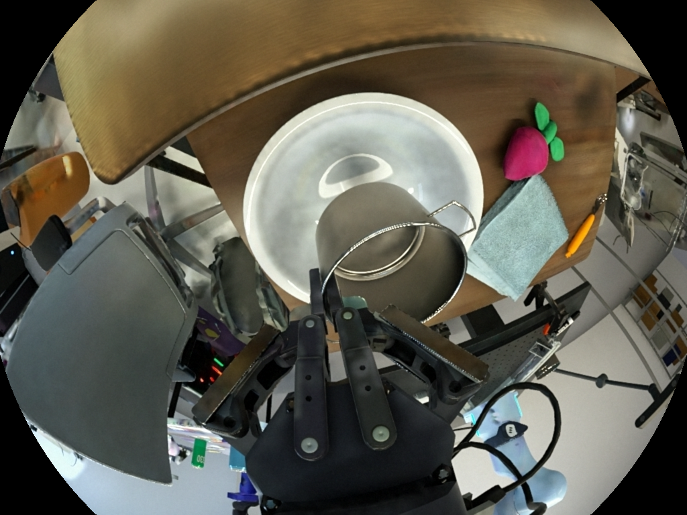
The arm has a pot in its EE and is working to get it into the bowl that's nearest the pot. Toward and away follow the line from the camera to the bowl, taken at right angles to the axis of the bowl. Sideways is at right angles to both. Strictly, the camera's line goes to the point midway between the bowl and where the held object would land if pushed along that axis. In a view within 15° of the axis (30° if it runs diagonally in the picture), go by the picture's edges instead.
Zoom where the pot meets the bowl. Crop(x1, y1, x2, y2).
crop(180, 0, 600, 420)
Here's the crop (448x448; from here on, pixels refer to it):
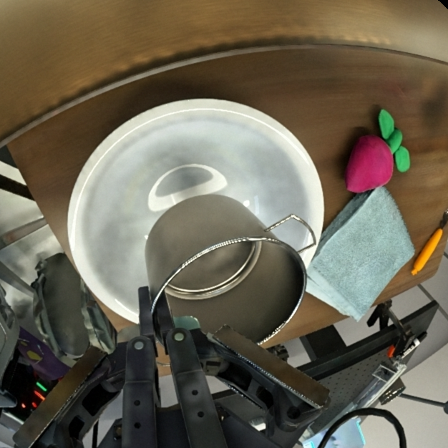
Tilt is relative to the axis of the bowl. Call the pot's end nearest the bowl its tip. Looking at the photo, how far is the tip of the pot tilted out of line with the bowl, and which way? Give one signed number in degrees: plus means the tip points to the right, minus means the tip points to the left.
-4.8°
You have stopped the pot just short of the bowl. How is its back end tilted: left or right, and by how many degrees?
Right, 4.8°
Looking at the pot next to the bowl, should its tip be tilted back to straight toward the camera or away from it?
Its tip should be tilted back away from the camera.
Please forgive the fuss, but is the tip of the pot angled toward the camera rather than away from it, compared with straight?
Yes
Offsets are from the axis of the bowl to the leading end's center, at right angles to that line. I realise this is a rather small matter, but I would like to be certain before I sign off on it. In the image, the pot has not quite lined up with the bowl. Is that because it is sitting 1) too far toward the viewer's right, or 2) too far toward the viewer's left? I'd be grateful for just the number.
2
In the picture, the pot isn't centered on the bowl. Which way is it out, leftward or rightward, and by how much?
Leftward, 2.9 mm
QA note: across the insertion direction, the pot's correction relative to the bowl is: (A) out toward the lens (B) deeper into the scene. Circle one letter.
A
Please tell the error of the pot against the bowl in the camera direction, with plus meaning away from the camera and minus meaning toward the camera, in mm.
+2.5 mm
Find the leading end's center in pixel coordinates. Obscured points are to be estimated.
[204, 249]
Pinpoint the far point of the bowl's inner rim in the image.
[231, 320]
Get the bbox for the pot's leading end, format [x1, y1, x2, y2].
[144, 193, 258, 294]
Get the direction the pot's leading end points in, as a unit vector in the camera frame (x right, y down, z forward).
[-0.18, -0.60, 0.78]
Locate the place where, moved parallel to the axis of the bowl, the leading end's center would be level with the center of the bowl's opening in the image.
[202, 245]
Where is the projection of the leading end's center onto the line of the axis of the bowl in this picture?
[206, 245]
